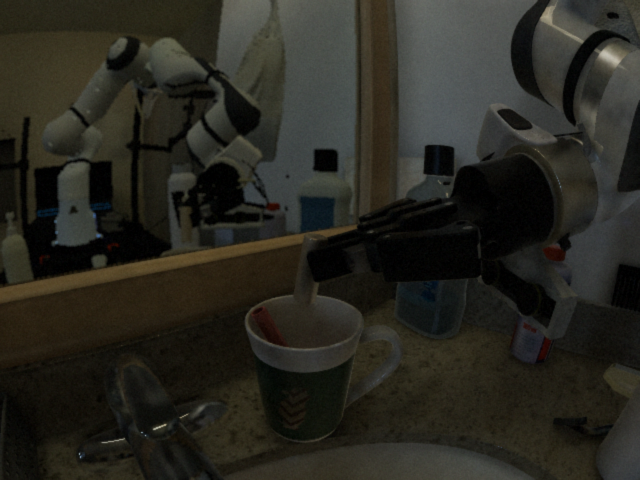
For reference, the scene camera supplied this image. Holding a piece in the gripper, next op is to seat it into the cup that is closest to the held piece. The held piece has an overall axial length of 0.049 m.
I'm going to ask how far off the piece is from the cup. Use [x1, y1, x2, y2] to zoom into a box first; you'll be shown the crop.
[190, 190, 390, 390]
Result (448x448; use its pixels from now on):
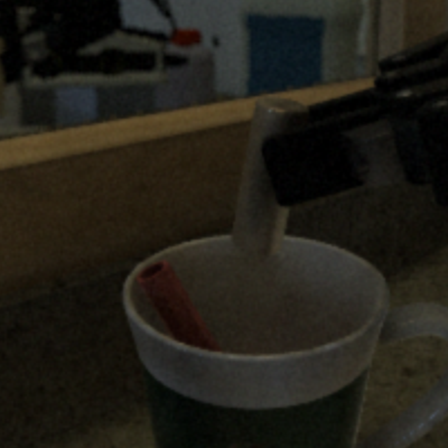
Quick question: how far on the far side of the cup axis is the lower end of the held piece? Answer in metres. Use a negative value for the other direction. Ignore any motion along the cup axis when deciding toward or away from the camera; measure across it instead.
-0.004
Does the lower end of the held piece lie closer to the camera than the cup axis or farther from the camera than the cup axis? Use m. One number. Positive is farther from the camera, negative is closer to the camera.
-0.004
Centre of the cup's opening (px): (256, 285)
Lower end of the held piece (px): (256, 244)
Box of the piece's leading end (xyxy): [231, 232, 281, 256]
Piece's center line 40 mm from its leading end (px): (277, 130)
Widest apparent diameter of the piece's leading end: 51 px
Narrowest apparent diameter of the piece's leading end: 23 px
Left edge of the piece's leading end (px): (230, 240)
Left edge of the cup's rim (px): (131, 282)
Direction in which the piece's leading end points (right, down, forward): [-0.19, 0.95, 0.25]
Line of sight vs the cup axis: 62°
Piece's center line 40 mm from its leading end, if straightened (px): (256, 126)
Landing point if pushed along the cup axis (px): (255, 290)
